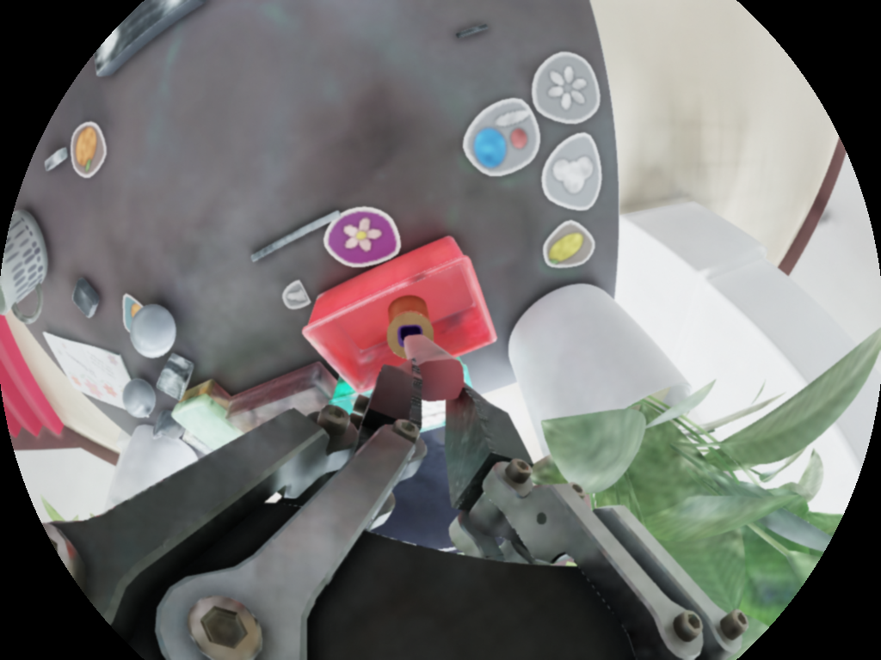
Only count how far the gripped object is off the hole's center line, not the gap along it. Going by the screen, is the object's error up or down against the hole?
The error is down on the screen.
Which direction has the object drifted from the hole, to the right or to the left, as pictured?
It has drifted to the right.
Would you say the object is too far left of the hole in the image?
No
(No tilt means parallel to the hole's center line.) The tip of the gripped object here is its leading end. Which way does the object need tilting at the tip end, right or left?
Right
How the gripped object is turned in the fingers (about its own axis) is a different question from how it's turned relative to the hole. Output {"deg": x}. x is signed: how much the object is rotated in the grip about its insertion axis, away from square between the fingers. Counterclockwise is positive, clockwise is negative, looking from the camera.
{"deg": 28.1}
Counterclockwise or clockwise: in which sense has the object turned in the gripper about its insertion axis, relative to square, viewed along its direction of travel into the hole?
Counterclockwise
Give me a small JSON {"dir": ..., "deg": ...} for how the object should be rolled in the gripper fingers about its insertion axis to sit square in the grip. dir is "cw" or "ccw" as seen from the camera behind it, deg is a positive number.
{"dir": "cw", "deg": 28.1}
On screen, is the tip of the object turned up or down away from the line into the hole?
down
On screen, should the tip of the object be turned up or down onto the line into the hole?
up
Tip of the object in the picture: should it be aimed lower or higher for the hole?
higher
